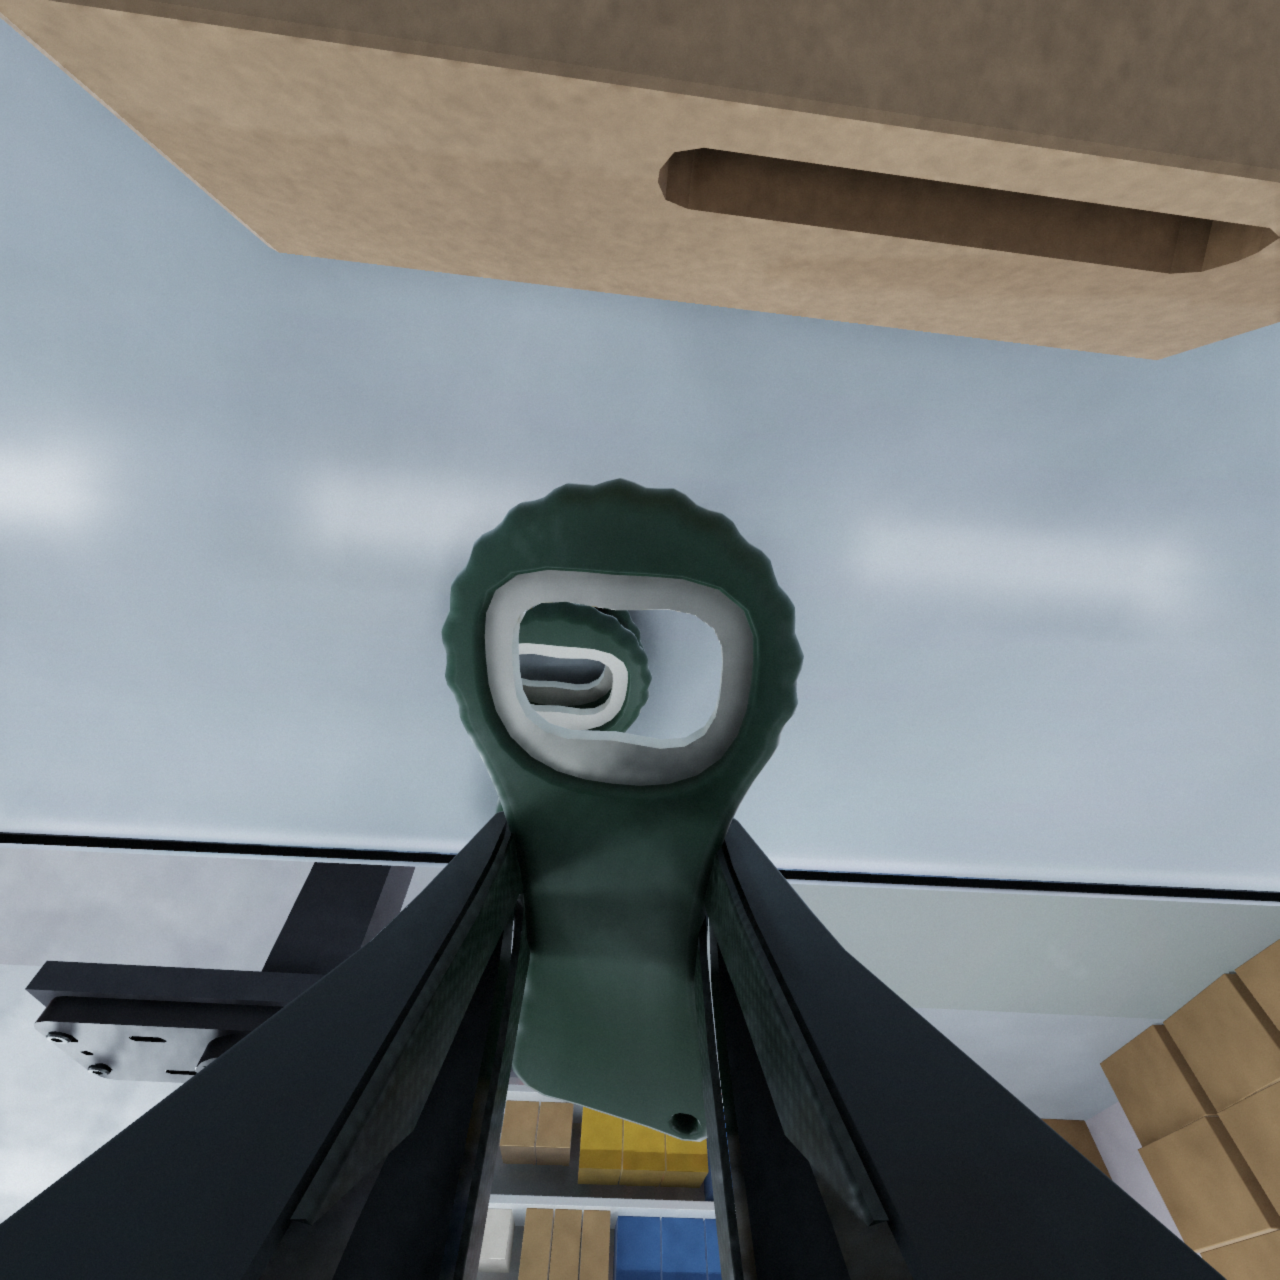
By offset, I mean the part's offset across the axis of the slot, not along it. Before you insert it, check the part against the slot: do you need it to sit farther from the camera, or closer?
Closer

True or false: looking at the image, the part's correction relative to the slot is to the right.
True

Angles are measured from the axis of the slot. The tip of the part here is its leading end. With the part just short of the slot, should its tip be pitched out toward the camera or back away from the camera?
Back away from the camera

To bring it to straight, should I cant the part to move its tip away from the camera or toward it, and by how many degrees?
Tip away from the camera, 11.4°
